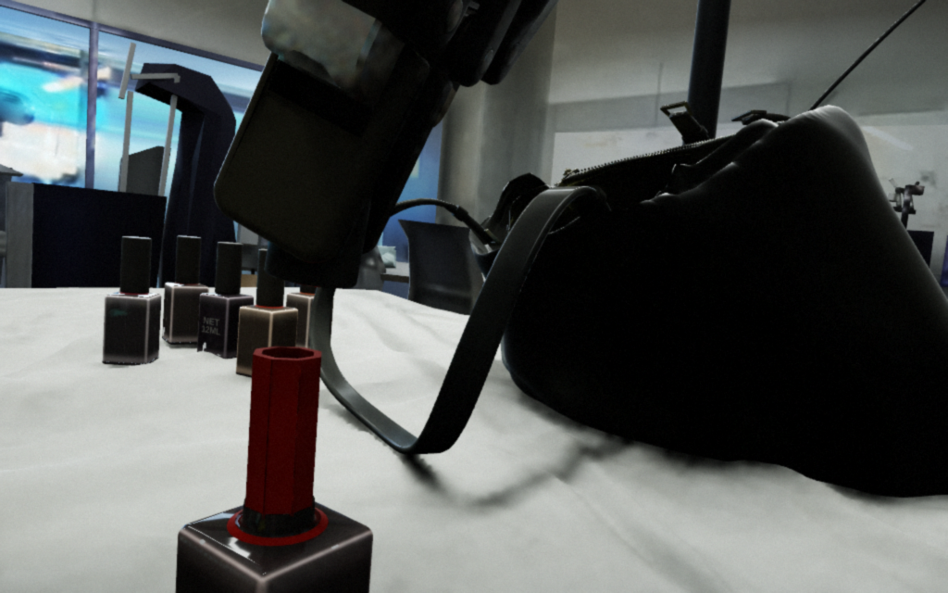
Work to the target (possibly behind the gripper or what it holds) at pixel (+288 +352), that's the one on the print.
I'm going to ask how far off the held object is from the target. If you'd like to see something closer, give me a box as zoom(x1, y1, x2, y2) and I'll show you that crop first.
zoom(240, 220, 400, 380)
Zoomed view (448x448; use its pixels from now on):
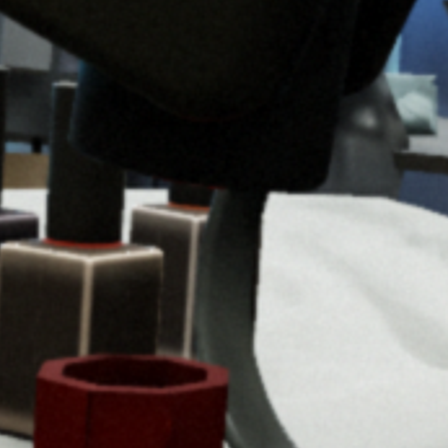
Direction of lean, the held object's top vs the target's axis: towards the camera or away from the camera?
towards
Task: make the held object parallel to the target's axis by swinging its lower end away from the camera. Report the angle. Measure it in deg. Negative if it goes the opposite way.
-6
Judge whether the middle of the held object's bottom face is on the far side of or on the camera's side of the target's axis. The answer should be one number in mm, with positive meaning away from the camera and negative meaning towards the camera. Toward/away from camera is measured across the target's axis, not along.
2
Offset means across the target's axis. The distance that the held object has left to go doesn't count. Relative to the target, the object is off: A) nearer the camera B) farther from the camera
B
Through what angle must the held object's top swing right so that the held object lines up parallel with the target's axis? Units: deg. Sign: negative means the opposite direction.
-5
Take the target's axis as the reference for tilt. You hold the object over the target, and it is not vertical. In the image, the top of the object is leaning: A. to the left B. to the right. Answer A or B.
B
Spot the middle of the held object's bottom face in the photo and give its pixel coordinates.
(199, 161)
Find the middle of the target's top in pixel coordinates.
(134, 371)
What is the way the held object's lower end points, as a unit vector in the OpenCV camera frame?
[-0.20, 0.96, 0.17]
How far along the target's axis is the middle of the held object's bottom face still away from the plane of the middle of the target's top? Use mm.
14 mm
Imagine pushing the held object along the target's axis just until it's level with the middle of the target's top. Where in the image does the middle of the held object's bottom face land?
(185, 367)
